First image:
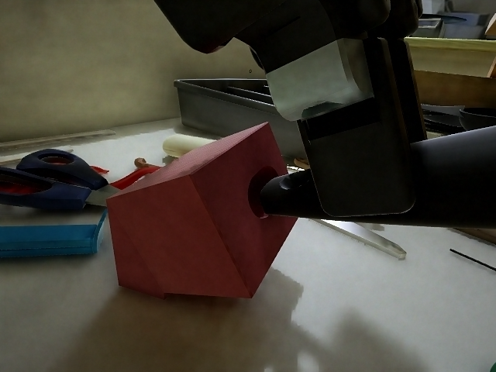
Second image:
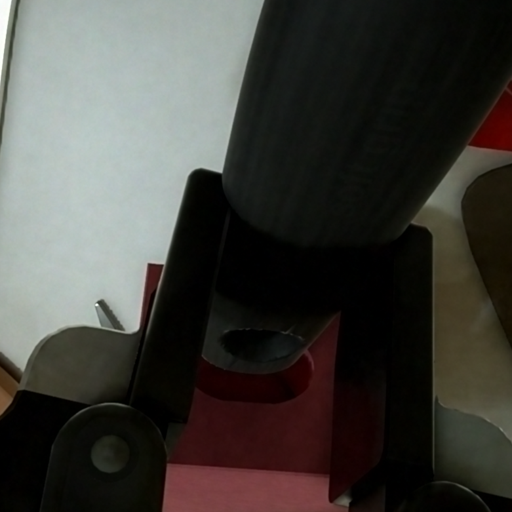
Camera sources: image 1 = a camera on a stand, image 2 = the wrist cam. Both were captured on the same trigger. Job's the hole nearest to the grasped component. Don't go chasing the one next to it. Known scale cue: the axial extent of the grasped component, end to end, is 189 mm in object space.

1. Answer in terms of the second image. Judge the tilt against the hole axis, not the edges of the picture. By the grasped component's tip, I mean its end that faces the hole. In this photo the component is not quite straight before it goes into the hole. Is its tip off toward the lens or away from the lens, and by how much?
Toward the lens, 4°

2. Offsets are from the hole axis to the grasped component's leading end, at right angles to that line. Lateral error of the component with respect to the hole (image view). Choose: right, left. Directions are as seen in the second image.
Left

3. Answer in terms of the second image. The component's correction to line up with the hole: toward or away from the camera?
Toward

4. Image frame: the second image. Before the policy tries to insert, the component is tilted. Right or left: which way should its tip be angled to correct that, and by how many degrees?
Right, 6 degrees

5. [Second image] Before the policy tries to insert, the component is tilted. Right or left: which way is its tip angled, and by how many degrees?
Left, 6 degrees

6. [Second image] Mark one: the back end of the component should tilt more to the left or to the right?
left
